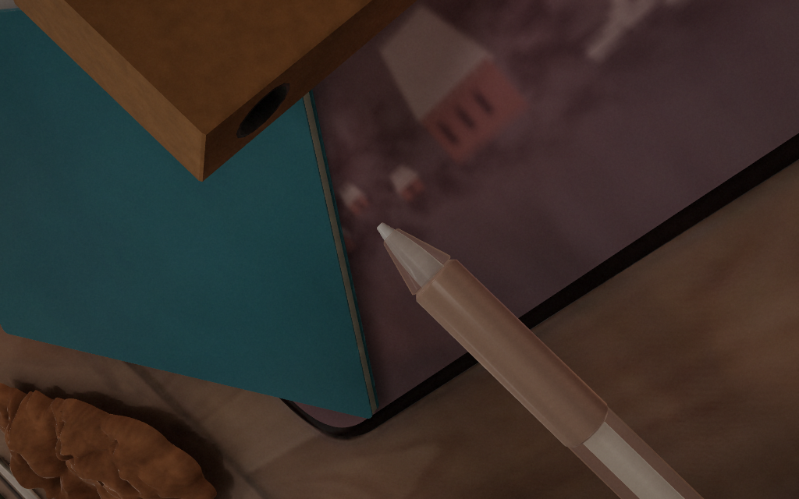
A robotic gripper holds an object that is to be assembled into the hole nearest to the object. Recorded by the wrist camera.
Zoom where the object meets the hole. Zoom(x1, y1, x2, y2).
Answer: zoom(120, 0, 530, 410)
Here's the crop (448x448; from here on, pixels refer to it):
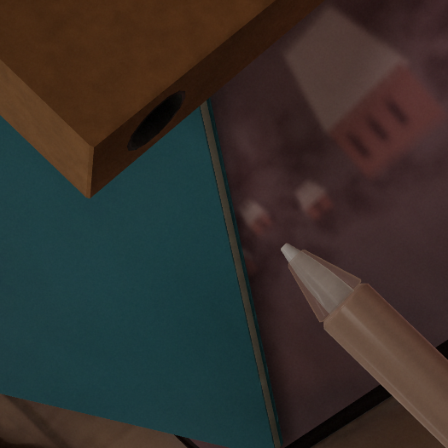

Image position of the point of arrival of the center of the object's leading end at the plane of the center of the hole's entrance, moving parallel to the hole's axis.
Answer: [158, 125]

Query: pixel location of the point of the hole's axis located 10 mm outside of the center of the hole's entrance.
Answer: [201, 164]

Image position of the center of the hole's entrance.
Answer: [156, 121]

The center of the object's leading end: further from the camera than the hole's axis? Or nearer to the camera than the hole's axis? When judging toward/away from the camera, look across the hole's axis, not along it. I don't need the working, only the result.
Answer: further

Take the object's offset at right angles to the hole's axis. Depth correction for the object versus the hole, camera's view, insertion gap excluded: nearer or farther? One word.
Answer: nearer

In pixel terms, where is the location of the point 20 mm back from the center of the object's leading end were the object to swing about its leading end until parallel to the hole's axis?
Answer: [370, 329]

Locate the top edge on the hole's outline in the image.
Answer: [182, 95]

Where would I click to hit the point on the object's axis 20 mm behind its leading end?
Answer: [371, 330]

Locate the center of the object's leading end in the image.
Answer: [283, 246]

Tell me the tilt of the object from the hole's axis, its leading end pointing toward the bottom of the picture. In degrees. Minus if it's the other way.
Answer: 0

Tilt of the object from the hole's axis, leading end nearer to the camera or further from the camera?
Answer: further
